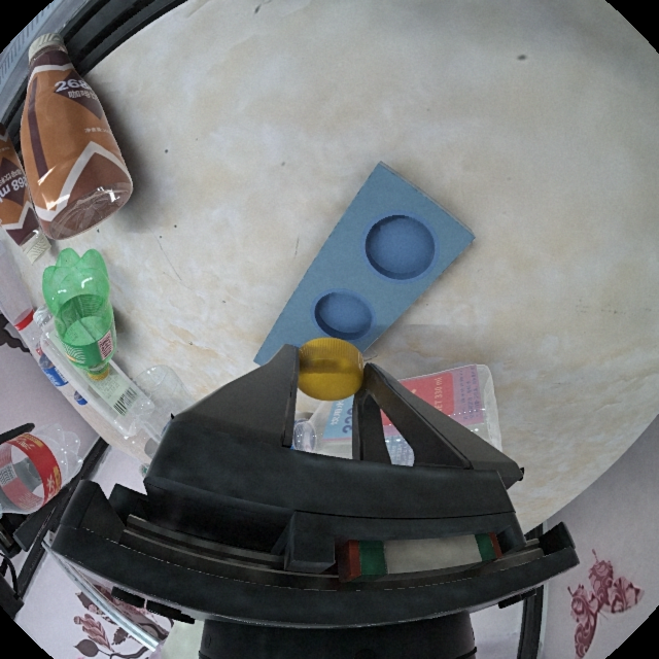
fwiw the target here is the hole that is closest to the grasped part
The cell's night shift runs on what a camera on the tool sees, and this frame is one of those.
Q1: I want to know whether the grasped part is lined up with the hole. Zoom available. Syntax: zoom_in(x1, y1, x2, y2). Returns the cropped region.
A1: zoom_in(250, 260, 420, 430)
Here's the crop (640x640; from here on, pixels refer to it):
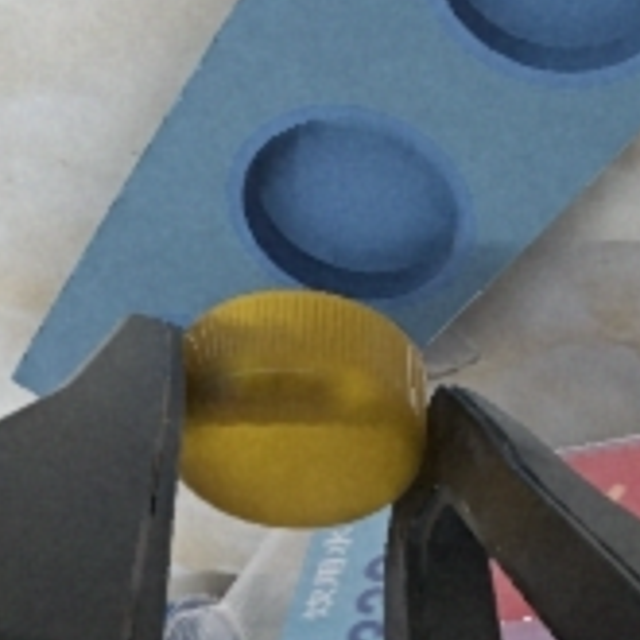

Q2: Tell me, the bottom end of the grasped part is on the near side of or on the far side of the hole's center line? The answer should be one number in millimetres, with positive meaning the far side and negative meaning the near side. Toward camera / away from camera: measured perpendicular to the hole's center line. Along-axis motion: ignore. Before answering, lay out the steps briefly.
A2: Leading end at (297, 384), hole at (348, 214)
Gap along the axis ≈ 36.4 mm
Pushed straight in, it lands at (361, 204)
Its miss has a component of 14.3 px to the near side
Scale that way ≈ 5.62 px/mm
Offset = 14.3 / 5.62 = 2.5 mm
Final answer: -2.5

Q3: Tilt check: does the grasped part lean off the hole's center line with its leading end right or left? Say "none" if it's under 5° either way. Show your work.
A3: Leading end at (297, 384)
10 mm back along its center line: (292, 450)
If it were straight, that would be at (275, 447)
The difference has a component of 17.1 px right
At about 9.13 px/mm, that's 17.1 / 9.13 = 1.9 mm
Its tail end leans asin(1.9 / 10) = 11° that way, so its leading end points left
Final answer: Left
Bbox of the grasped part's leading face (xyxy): [170, 288, 426, 466]
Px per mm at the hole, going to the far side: 5.6
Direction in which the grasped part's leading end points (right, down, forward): [0.06, -0.64, 0.76]
